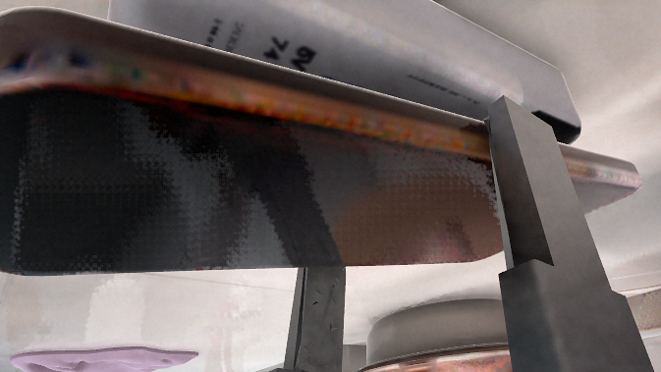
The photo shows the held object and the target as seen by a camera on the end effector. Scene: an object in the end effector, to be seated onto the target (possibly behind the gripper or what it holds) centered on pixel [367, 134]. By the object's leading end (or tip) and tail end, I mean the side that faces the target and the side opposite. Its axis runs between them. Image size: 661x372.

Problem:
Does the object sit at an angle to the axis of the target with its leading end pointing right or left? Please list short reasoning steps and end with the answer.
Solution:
Leading end at [379, 192]
10 mm back along its center line: [387, 226]
If it were straight, that would be at [383, 225]
The difference has a component of 3.7 px right
At about 3.71 px/mm, that's 3.7 / 3.71 = 1.0 mm
Its tail end leans asin(1.0 / 10) = 6° that way, so its leading end points left
Final answer: left

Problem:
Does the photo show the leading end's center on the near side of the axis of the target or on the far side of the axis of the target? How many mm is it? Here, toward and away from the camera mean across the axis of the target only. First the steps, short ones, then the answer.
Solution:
Leading end at [379, 192], target at [367, 134]
Gap along the axis ≈ 25.5 mm
Pushed straight on, it lands at [370, 119]
Its miss has a component of 14.9 px to the near side
Scale that way ≈ 1.96 px/mm
Offset = 14.9 / 1.96 = 7.6 mm
Final answer: 7.6 mm to the near side

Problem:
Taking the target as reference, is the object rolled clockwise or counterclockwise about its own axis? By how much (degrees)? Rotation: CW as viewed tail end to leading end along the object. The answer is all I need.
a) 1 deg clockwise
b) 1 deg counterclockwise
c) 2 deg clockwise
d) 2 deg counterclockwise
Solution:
c

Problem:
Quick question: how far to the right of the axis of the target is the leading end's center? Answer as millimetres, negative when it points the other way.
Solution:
1.6

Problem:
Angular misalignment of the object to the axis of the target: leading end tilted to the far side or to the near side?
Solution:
near side

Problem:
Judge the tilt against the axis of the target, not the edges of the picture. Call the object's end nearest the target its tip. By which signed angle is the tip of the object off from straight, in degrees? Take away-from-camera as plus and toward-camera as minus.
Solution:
-5°
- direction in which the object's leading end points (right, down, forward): [-0.21, -0.91, 0.35]
